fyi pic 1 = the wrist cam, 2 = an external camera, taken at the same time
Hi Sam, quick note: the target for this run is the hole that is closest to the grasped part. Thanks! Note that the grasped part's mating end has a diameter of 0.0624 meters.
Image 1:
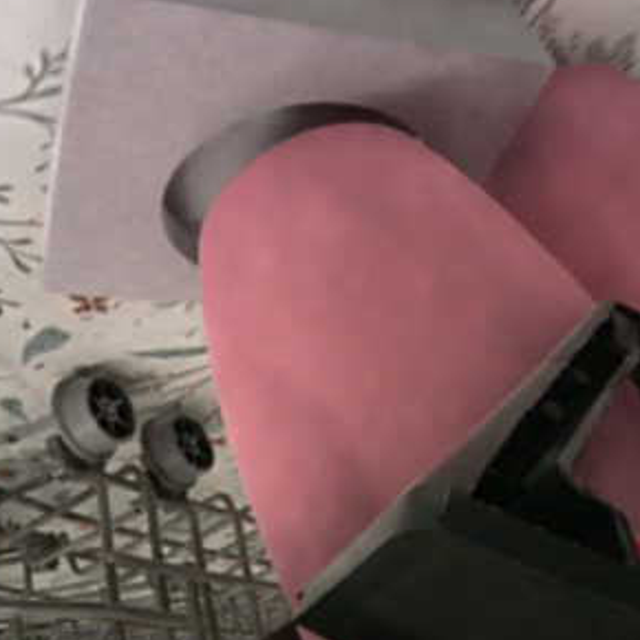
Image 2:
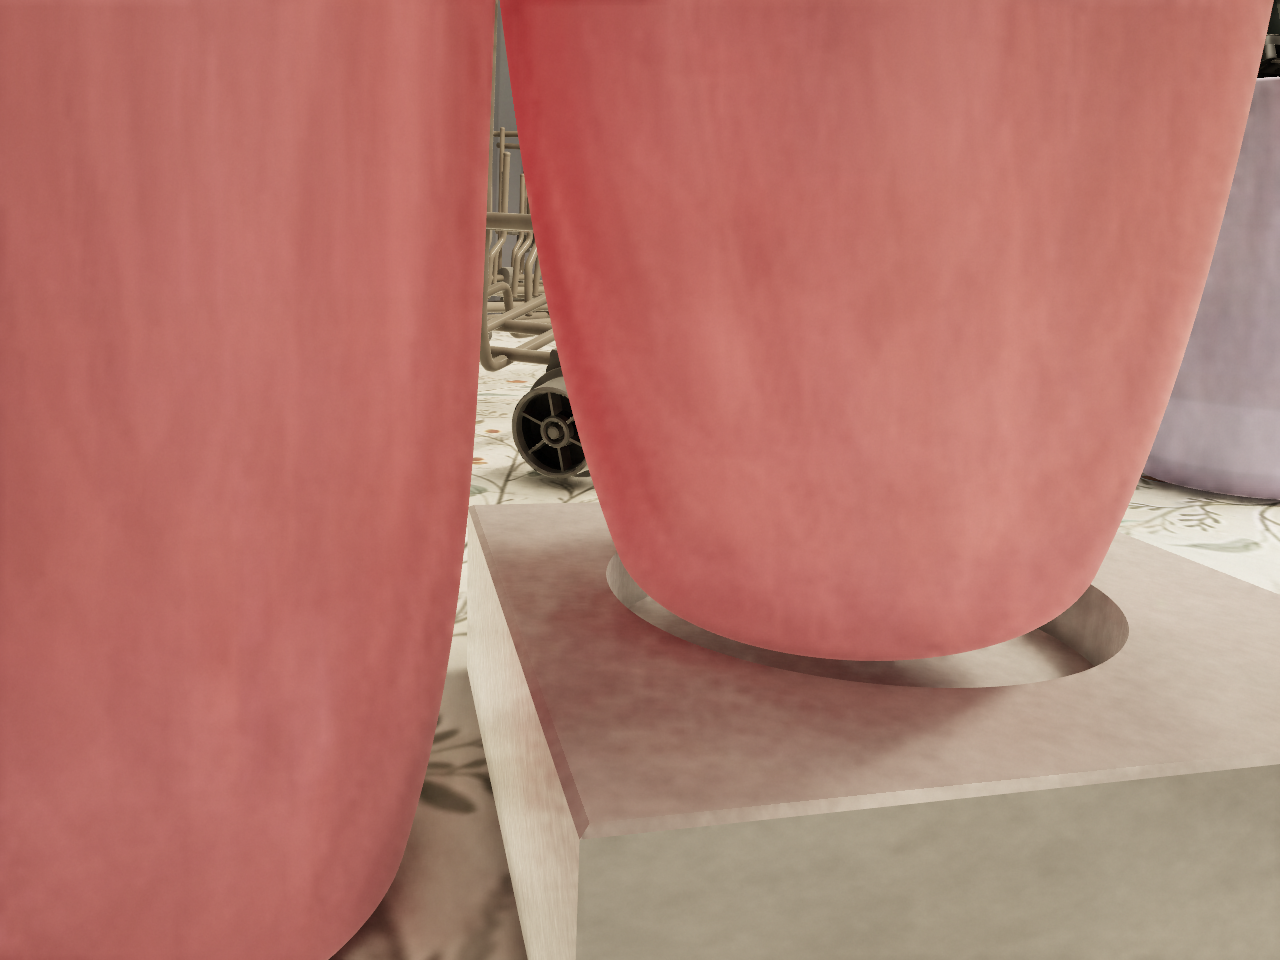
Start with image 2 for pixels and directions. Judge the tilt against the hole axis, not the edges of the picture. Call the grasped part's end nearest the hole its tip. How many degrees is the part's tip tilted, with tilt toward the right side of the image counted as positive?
3.3°
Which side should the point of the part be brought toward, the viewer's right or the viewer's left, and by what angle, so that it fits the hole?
The viewer's left, 3.3°
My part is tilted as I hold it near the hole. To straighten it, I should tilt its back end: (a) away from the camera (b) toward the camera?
a
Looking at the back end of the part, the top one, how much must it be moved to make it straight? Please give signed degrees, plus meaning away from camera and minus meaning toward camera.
+9.7°
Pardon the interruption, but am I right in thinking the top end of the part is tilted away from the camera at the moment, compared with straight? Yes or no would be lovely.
No
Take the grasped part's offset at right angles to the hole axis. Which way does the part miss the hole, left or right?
left
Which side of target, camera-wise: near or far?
Near.
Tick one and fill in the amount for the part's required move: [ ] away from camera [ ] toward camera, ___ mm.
Away from camera, 3.0 mm
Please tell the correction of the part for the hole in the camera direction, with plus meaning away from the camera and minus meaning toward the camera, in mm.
+3.0 mm
